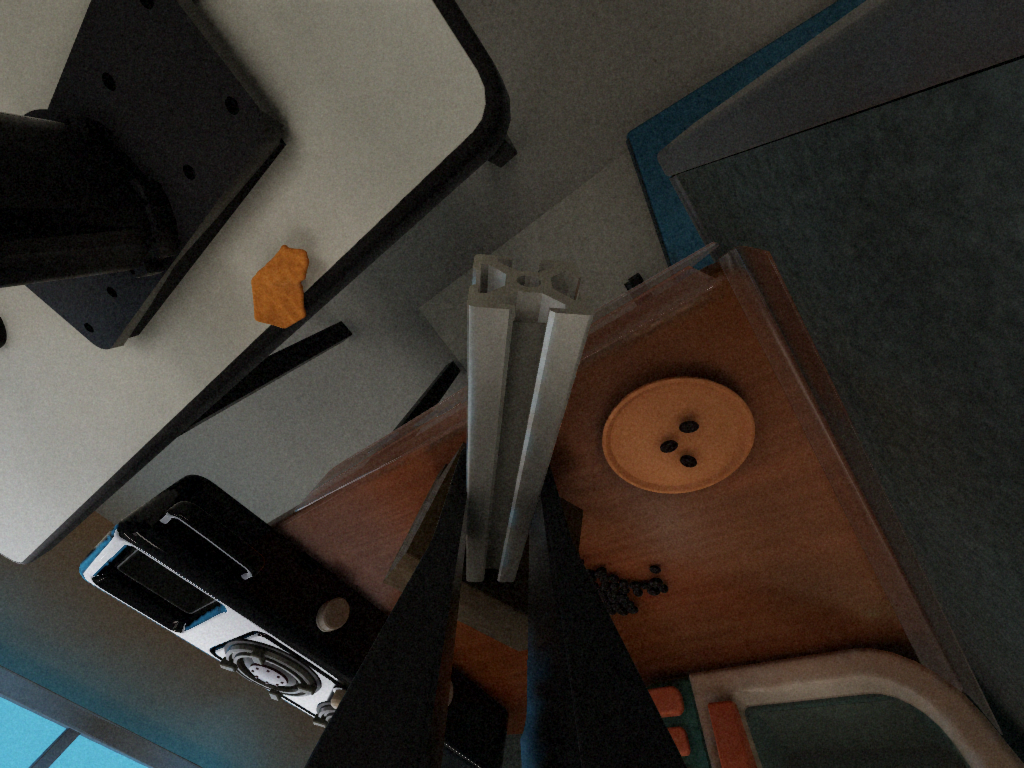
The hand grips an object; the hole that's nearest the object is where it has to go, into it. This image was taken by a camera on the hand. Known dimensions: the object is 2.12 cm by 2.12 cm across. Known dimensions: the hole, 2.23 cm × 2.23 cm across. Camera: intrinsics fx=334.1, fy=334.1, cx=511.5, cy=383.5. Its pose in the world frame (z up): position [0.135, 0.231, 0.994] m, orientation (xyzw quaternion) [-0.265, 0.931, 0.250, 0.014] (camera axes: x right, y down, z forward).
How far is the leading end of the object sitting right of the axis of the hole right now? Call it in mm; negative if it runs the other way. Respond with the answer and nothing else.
-2.1
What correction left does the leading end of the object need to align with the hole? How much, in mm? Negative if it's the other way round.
-2.1
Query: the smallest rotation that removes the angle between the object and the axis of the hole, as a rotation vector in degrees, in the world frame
[4, -4, -20]
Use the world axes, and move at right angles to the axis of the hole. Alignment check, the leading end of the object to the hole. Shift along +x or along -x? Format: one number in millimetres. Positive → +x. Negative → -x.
-0.8
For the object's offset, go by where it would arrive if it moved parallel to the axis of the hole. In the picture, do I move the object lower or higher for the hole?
Move it higher in the picture.
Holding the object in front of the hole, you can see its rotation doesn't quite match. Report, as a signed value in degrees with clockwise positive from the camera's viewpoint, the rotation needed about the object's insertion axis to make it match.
+17 degrees
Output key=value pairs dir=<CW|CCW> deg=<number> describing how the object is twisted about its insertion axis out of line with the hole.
dir=CCW deg=17
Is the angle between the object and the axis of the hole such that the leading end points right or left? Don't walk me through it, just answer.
right
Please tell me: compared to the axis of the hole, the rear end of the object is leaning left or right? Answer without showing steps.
left
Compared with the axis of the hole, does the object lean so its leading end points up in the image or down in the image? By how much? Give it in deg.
2° down
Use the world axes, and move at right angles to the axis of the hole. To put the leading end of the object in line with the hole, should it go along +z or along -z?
-z
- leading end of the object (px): x=491, y=556
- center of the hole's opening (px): x=490, y=551
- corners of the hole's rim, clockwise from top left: x=478, y=519, x=516, y=539, x=503, y=586, x=461, y=563
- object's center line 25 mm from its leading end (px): x=494, y=532
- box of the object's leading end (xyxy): [465, 532, 514, 582]
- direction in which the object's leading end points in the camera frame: [-0.09, 0.73, 0.68]
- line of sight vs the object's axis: 20°
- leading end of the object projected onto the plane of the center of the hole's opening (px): x=486, y=559
